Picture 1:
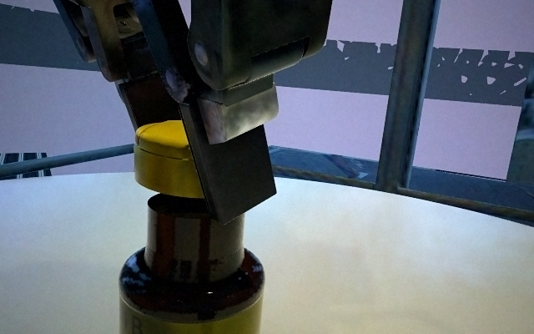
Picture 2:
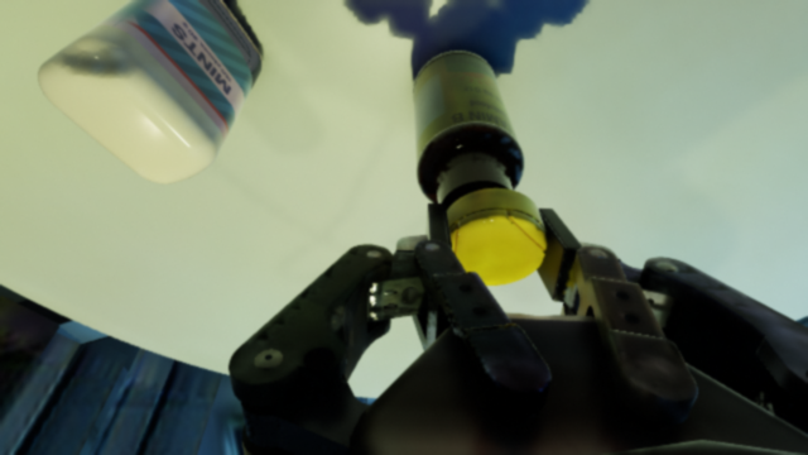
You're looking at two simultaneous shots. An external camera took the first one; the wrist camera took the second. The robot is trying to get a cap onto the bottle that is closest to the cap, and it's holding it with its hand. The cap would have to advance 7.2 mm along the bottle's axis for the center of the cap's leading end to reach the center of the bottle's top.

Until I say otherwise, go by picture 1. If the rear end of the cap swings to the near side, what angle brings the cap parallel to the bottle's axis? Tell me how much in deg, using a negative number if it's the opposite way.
-3
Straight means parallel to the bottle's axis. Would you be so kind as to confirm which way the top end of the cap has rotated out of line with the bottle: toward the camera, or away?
Toward
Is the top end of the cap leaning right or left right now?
Right
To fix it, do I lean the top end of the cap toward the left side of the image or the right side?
Left side
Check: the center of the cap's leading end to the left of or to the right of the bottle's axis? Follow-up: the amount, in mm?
Left, 1.2 mm
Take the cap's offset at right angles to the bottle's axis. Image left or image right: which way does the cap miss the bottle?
Image left
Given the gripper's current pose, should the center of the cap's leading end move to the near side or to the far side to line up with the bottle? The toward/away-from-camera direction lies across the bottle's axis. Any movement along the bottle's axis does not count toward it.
Near side
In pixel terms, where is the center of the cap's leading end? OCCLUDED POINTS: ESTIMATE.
(195, 177)
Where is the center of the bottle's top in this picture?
(197, 202)
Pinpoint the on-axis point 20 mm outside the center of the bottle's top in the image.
(200, 143)
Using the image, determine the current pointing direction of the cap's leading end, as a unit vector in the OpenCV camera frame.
[-0.12, 0.96, 0.26]
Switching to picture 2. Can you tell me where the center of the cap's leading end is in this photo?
(490, 224)
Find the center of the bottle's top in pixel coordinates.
(477, 210)
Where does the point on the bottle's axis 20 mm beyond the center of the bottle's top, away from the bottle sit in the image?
(484, 246)
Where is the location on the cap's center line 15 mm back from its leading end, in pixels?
(494, 252)
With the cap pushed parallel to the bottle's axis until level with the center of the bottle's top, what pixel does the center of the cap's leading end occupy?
(487, 212)
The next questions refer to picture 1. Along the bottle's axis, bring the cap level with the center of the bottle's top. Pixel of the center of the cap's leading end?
(194, 198)
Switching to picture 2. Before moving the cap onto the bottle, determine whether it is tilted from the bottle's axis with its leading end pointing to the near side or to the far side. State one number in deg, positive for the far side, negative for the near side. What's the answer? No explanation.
1
